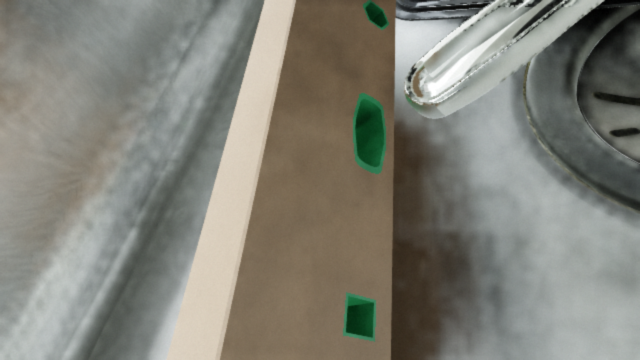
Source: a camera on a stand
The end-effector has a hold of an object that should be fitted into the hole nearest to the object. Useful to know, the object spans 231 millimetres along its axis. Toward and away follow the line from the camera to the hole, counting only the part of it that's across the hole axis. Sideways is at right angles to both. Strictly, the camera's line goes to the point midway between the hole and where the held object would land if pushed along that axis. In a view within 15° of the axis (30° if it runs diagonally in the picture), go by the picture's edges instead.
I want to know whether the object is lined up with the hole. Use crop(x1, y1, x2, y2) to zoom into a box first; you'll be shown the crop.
crop(340, 0, 610, 270)
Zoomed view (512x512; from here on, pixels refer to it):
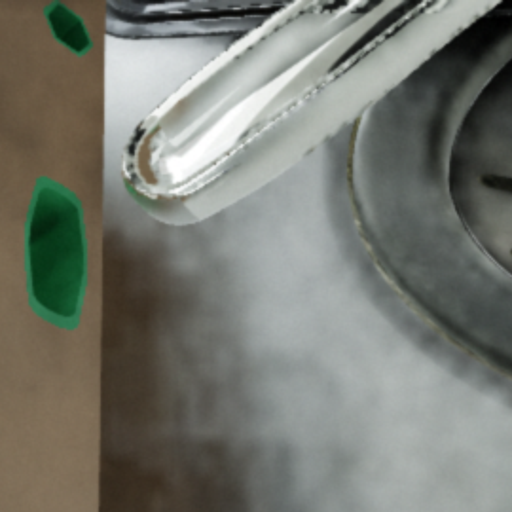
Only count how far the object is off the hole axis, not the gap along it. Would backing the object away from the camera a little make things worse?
Yes
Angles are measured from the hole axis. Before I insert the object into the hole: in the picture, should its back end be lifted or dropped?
Dropped
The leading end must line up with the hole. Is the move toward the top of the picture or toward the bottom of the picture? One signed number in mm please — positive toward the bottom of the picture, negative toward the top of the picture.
1
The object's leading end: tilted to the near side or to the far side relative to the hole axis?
Near side
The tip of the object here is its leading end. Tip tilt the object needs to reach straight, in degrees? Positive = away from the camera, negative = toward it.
+17°
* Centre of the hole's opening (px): [57, 250]
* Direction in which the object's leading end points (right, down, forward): [-0.70, 0.49, 0.53]
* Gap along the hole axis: 13 mm
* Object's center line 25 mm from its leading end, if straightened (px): [297, 84]
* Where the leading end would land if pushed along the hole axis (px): [70, 236]
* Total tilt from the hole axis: 18°
